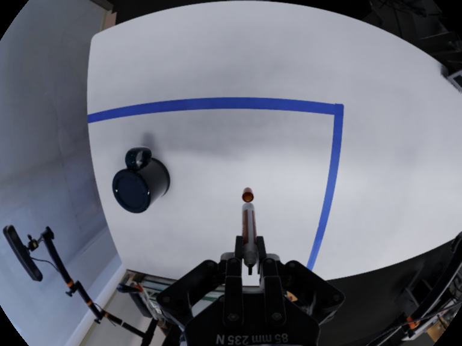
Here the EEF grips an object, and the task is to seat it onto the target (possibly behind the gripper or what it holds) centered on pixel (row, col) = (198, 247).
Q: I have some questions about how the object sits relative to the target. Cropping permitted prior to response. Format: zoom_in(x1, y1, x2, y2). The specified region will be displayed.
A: zoom_in(210, 170, 310, 270)
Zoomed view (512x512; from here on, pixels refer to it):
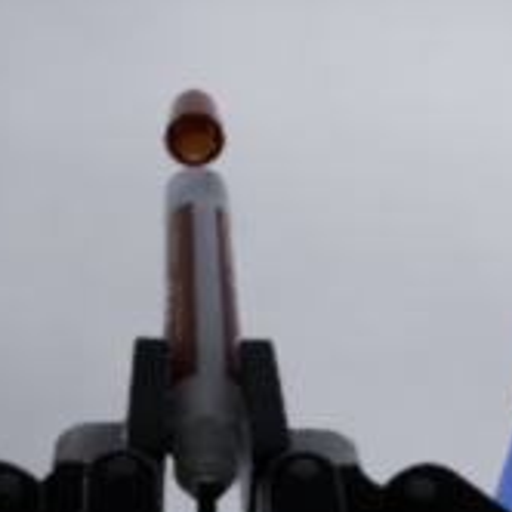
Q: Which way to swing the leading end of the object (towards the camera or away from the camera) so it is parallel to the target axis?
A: away
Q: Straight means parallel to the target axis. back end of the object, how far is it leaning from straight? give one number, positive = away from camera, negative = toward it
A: +4°
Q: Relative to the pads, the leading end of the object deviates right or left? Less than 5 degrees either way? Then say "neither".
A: neither
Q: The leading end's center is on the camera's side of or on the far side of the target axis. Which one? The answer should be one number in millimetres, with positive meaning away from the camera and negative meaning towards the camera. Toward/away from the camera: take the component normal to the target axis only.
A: 3
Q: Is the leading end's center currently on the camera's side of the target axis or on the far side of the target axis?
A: far side
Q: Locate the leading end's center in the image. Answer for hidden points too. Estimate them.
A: [196, 193]
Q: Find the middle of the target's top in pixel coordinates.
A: [194, 147]
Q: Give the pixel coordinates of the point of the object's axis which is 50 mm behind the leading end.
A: [201, 309]
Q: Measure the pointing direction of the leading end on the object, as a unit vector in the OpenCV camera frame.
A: [0.06, -0.36, 0.93]
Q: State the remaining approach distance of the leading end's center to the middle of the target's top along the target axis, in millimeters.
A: 23 mm
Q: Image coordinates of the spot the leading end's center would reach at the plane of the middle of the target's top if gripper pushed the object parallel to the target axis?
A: [195, 157]
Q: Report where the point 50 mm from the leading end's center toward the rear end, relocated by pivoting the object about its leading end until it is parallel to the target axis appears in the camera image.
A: [199, 295]
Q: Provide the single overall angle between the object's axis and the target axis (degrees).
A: 4 degrees
